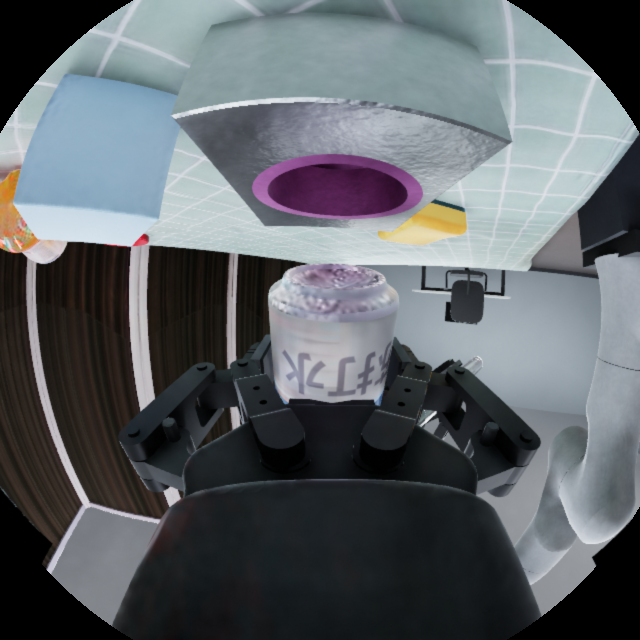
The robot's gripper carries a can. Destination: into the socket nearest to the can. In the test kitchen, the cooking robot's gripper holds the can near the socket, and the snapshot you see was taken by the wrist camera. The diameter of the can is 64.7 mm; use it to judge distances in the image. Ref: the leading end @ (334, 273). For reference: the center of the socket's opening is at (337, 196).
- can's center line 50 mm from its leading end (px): (330, 360)
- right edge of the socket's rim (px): (405, 201)
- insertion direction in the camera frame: [0.04, -0.99, -0.11]
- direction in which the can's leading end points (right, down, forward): [0.02, -0.91, -0.42]
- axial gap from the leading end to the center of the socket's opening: 38.4 mm
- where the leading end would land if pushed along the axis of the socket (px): (337, 198)
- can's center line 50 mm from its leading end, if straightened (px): (330, 373)
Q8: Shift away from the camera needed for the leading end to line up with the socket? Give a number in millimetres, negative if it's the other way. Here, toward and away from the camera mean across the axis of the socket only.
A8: -3.7
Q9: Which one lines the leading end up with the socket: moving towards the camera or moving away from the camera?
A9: towards
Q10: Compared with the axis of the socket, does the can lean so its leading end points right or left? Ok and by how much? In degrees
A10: 0°
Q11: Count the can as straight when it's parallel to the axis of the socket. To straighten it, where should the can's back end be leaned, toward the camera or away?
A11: It should be leaned toward the camera.
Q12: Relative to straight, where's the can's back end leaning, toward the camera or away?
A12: It's leaning away from the camera.
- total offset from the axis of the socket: 3.7 mm
